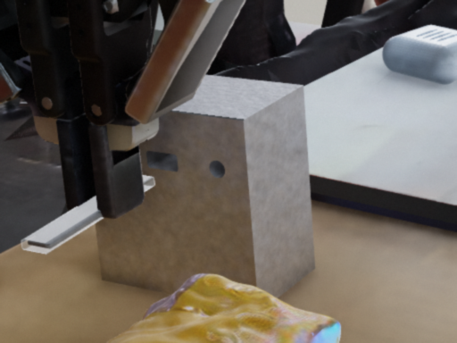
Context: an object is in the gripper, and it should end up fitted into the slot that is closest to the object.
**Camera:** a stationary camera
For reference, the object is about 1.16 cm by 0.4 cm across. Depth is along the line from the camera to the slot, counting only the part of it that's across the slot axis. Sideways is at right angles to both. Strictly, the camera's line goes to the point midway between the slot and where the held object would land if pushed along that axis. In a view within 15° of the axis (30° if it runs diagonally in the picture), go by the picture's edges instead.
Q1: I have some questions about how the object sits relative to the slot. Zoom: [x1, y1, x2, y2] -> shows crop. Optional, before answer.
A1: [50, 100, 200, 250]
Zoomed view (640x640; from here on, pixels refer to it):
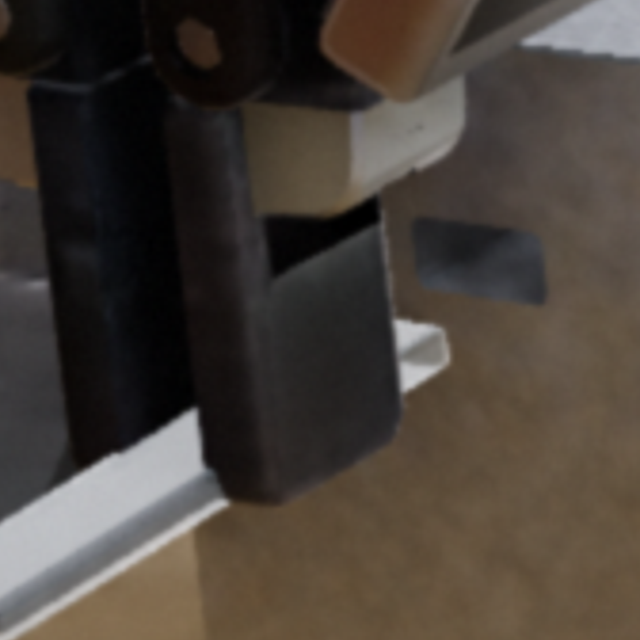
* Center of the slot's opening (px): (479, 260)
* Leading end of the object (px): (398, 337)
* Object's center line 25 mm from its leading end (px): (238, 436)
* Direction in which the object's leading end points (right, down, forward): [0.52, -0.35, 0.78]
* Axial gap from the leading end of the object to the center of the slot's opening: 11 mm
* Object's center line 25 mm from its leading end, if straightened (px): (235, 432)
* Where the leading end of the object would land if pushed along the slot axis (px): (466, 297)
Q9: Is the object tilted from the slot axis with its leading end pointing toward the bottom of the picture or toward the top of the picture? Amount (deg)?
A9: 1° up
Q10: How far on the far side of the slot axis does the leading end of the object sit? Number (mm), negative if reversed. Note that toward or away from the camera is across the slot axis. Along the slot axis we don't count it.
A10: 4
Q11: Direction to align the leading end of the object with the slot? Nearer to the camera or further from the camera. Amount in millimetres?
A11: 4 mm nearer
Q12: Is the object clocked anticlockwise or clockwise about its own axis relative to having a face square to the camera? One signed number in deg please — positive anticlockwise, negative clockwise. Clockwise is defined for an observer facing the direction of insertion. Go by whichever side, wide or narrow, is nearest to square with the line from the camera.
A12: -33
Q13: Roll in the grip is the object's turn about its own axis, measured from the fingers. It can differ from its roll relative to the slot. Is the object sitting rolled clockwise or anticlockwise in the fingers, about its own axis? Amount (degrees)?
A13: 1° clockwise
